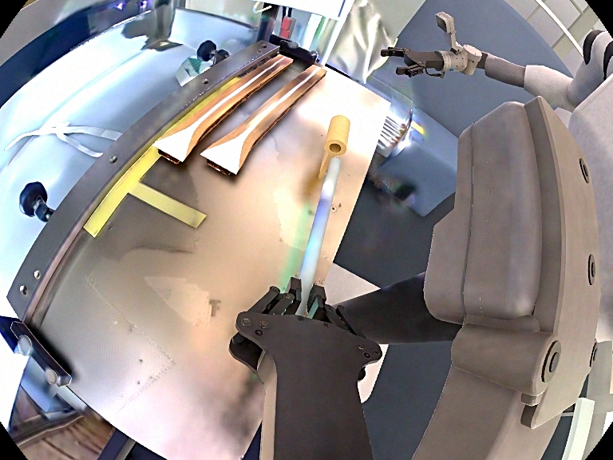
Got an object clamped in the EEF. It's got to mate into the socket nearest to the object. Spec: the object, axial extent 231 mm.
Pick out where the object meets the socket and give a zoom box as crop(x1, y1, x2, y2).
crop(300, 100, 400, 200)
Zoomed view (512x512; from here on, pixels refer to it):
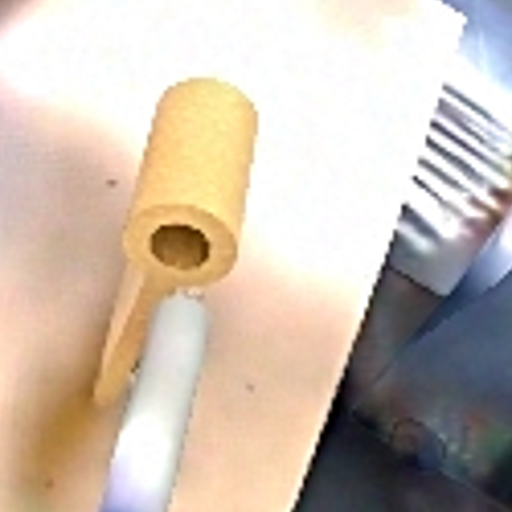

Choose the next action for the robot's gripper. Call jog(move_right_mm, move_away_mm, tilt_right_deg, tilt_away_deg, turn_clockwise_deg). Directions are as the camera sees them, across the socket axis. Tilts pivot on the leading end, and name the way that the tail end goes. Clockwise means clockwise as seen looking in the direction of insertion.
jog(-3.5, -9.1, 2, -1, 0)
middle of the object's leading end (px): (182, 317)
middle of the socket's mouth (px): (180, 246)
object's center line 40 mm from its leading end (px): (146, 461)
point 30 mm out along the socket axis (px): (159, 345)
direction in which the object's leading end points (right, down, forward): [0.24, -0.86, 0.45]
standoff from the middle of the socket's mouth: 11.9 mm
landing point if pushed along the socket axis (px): (189, 279)
